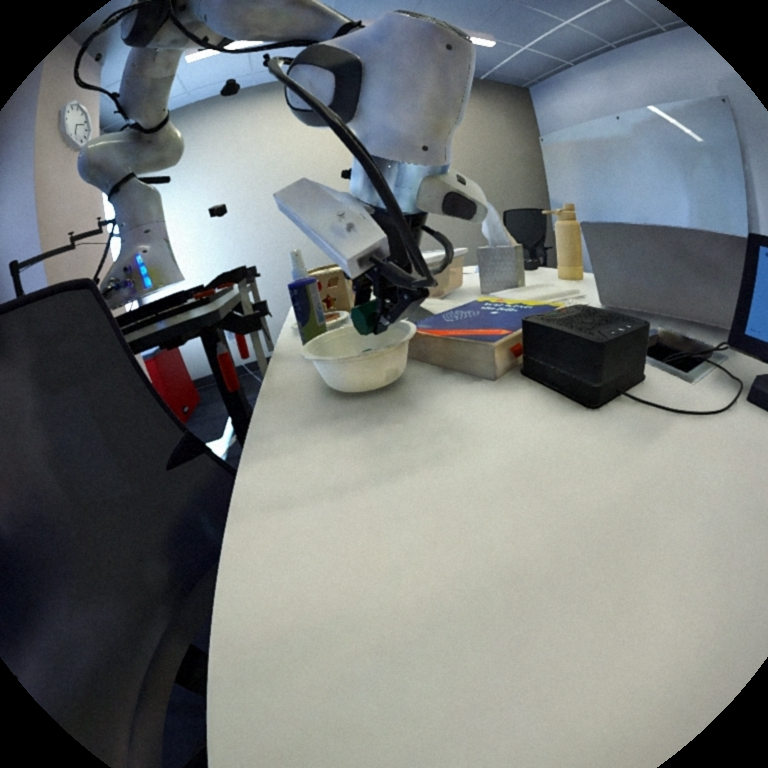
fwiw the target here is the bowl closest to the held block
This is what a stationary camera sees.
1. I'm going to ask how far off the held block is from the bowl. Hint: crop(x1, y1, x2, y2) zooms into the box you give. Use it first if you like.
crop(250, 230, 470, 450)
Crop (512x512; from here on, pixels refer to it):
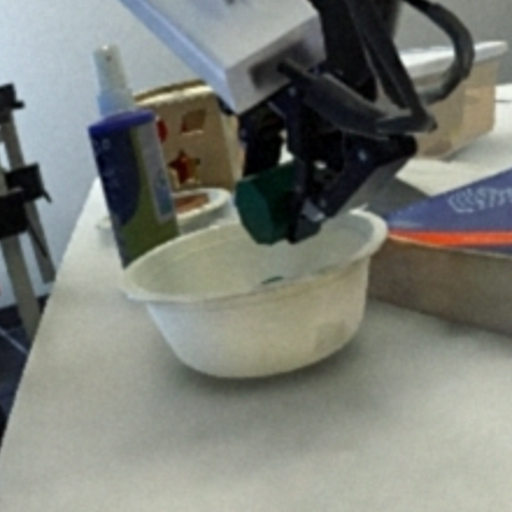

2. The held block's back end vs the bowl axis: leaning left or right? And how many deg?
Left, 6°

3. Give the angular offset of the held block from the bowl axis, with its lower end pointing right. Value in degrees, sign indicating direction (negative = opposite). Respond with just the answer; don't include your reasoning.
6

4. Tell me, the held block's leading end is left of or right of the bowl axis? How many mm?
Right, 24.6 mm

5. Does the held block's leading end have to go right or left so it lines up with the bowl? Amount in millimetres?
Left, 24.6 mm

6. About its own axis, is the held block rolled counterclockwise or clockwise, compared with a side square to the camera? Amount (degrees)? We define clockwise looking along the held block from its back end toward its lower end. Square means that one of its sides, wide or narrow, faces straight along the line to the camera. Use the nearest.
Counterclockwise, 29°

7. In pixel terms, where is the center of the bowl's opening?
(251, 248)

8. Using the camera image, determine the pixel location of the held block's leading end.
(292, 232)

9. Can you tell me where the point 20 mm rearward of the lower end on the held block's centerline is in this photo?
(282, 198)

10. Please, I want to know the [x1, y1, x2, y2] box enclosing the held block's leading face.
[255, 219, 329, 246]

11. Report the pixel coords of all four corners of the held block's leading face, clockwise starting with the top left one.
(255, 244), (311, 219), (329, 220), (271, 246)

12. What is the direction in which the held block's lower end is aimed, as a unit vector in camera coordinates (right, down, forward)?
[0.28, 0.88, 0.39]

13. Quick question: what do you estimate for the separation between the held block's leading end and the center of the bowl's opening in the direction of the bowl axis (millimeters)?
4.9 mm

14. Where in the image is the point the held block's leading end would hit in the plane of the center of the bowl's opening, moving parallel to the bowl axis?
(293, 240)
